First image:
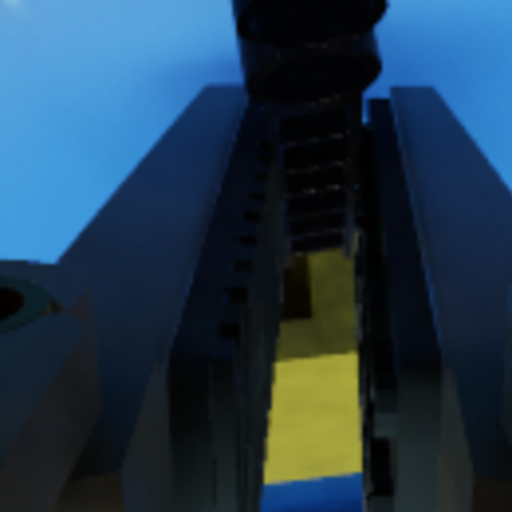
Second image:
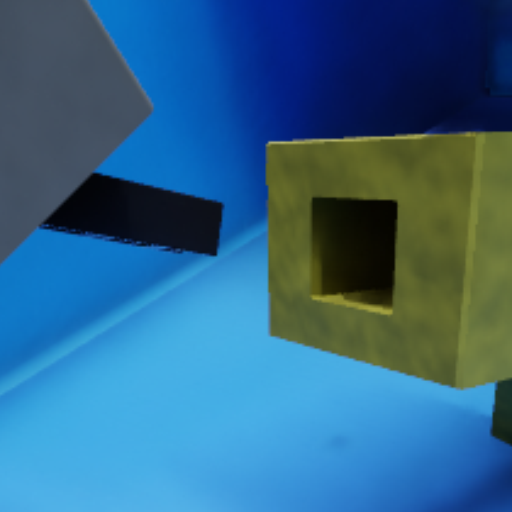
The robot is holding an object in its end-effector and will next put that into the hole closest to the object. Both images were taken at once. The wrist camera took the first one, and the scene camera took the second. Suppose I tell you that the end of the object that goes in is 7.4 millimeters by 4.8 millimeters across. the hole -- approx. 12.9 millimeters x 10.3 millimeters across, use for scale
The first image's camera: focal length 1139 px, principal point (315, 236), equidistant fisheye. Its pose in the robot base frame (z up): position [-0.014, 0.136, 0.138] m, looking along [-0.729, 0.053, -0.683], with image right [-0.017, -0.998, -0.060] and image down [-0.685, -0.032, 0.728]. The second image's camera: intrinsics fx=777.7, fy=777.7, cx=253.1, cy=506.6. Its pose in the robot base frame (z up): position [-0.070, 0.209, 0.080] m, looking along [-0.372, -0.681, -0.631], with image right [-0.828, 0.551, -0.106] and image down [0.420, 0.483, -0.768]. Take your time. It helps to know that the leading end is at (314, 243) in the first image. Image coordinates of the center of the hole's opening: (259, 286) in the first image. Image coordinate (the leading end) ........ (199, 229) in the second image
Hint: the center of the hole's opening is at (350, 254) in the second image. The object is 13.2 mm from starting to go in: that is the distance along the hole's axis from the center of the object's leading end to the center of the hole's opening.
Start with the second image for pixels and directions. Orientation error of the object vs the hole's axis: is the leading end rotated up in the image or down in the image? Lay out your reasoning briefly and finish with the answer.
Leading end at (199, 229)
10 mm back along its center line: (103, 209)
If it were straight, that would be at (103, 237)
The difference has a component of 27.3 px up in the image
At about 12.01 px/mm, that's 27.3 / 12.01 = 2.3 mm
Its tail end leans asin(2.3 / 10) = 13° that way, so its leading end points down in the image
So: down
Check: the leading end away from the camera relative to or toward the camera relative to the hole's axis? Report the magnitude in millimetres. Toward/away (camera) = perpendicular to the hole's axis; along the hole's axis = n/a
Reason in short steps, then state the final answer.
The second image: leading end at (199, 229), hole at (350, 254)
The first image: leading end at (314, 243), hole at (259, 286)
Let g be the gap along the axis, d the offset away from the second image's camera, and s the offset downward in the second image
s ≈ -3.6 mm
In the second image it looks 14.2 mm out along the axis: 0.77 g + 0.64 d + 0.02 s = 14.2
In the first image it looks 6.6 mm across the axis (right is positive): 1.0 d - 0.08 s = 6.6
Solving: g = 13.3 mm, d = 6.3 mm
So: away, 6.3 mm
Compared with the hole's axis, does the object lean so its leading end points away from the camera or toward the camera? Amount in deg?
away, 2°
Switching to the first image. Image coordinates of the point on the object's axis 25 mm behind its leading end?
(312, 158)
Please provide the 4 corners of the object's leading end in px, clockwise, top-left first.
(277, 227), (344, 216), (352, 258), (284, 269)
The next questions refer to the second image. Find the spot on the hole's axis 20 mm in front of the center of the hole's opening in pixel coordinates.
(172, 273)
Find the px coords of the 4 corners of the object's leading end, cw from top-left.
(183, 203), (223, 202), (217, 256), (177, 254)
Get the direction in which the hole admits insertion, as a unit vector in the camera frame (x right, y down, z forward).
[0.83, -0.25, 0.50]
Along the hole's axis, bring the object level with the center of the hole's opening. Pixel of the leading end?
(309, 220)
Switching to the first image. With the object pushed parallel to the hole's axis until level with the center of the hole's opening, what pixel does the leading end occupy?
(317, 299)
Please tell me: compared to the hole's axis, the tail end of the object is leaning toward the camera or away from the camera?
toward
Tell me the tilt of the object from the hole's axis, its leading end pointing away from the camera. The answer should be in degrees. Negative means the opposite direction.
13
